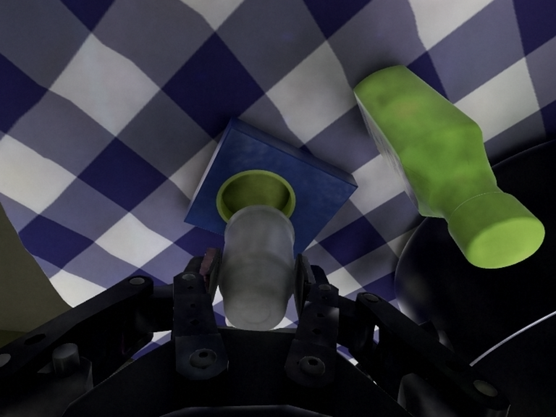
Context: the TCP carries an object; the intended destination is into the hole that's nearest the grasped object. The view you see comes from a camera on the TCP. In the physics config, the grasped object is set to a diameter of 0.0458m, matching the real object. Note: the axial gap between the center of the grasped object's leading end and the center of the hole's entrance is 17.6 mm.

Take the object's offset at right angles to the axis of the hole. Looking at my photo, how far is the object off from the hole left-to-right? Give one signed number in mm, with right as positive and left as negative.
+1.5 mm

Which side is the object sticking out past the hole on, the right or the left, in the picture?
right

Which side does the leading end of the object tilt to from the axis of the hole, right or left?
right

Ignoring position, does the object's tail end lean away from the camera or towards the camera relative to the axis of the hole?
towards

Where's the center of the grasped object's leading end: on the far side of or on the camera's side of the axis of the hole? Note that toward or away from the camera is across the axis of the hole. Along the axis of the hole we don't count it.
far side

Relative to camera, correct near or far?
Near
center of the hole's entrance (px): [256, 203]
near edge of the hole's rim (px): [255, 173]
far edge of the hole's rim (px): [257, 229]
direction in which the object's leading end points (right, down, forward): [-0.02, -0.40, 0.91]
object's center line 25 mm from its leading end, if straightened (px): [260, 265]
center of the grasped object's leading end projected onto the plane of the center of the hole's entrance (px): [259, 219]
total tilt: 15 degrees
